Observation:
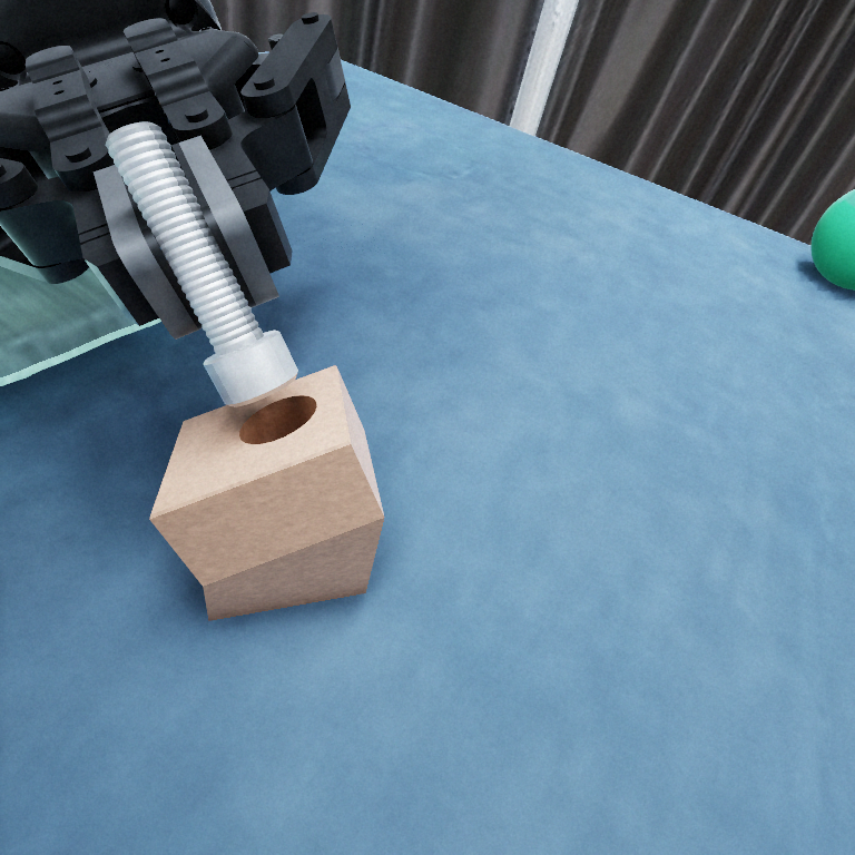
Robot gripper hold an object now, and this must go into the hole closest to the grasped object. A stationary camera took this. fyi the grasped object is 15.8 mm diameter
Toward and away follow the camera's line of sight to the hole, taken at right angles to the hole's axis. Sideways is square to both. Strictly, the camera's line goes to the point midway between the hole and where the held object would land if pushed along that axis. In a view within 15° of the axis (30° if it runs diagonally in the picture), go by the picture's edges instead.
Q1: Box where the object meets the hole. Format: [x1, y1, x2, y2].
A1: [0, 90, 430, 520]
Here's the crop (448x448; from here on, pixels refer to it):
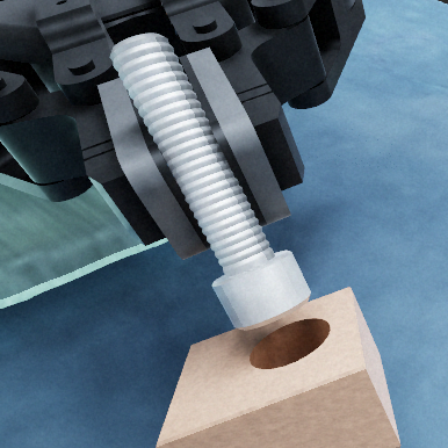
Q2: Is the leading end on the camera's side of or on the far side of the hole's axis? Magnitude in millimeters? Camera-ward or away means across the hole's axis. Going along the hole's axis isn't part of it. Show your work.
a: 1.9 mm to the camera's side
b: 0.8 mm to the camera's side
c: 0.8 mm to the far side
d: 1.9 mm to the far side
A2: Leading end at (275, 313), hole at (290, 342)
Gap along the axis ≈ 6.1 mm
Pushed straight in, it lands at (288, 338)
Its miss has a component of 4.1 px away from the camera
Scale that way ≈ 2.17 px/mm
Offset = 4.1 / 2.17 = 1.9 mm
=> d
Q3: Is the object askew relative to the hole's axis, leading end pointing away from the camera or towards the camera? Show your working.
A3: If it were straight, the object would be seen about 68° from end-on
It's seen about 80° from end-on
Its rear end leans 80 - 68 = 12° away from the camera, so its leading end points towards the camera
=> Towards
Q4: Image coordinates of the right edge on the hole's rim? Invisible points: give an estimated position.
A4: (328, 323)
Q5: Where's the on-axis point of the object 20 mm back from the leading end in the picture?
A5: (225, 215)
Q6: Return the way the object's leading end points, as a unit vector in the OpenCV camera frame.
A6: [0.35, 0.87, 0.36]
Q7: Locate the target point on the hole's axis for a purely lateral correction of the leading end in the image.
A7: (276, 317)
